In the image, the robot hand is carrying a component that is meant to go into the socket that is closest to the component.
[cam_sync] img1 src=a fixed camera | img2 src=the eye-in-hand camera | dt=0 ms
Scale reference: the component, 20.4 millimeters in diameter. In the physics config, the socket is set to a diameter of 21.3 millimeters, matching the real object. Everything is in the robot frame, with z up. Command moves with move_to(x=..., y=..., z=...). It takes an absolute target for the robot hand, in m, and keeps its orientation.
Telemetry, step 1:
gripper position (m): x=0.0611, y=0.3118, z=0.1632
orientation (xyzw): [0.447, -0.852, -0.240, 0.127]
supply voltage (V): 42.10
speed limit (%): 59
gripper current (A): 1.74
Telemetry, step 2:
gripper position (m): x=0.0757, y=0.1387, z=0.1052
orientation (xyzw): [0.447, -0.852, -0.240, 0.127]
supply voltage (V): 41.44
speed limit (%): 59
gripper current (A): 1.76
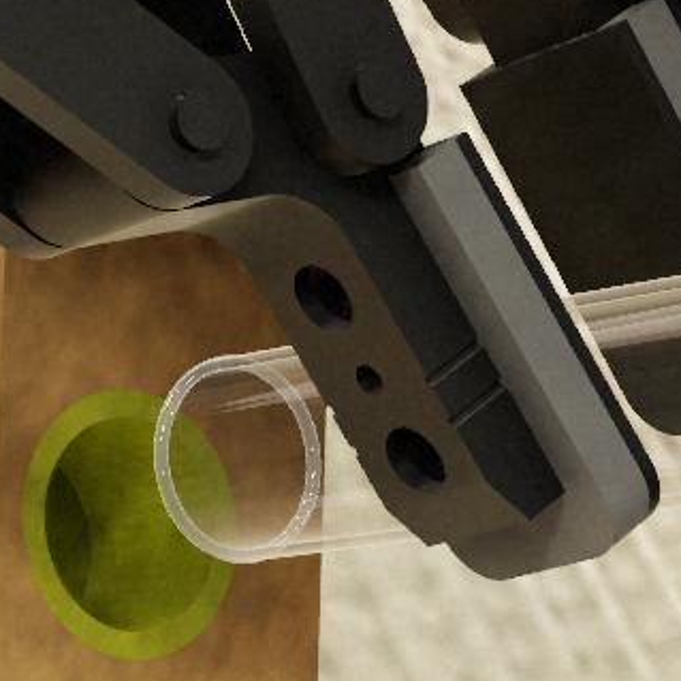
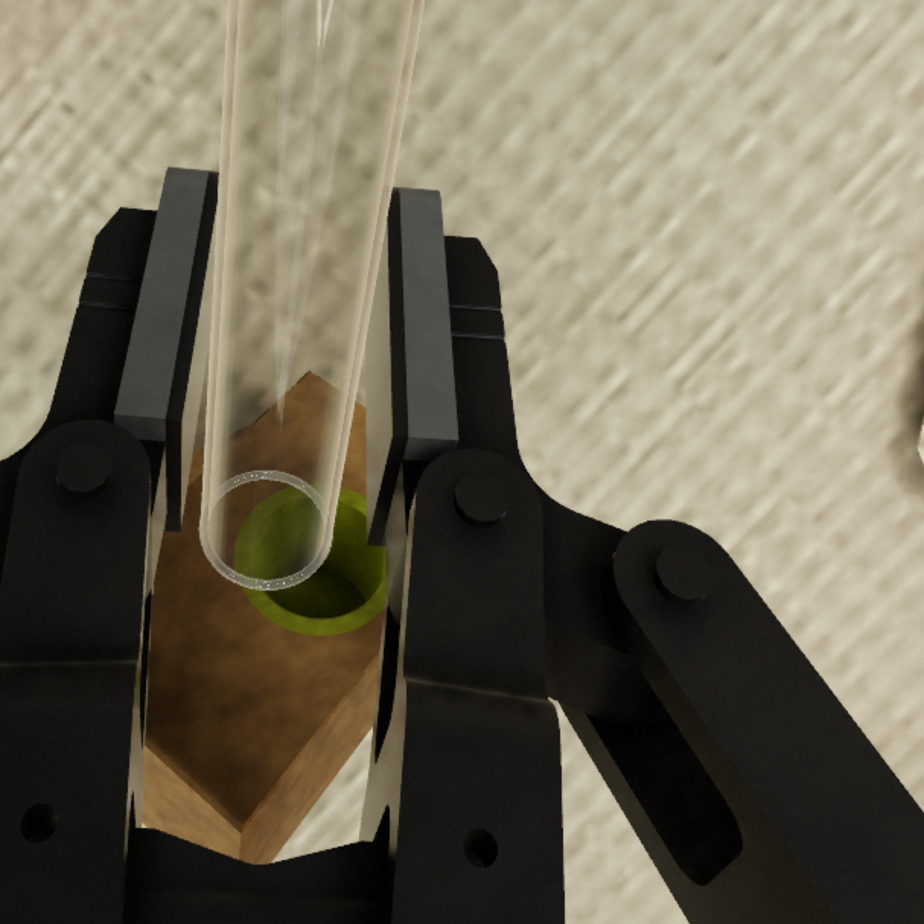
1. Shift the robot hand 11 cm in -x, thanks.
move_to(x=-0.0343, y=0.1387, z=0.1052)

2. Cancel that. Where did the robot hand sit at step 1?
x=0.0611, y=0.3118, z=0.1632
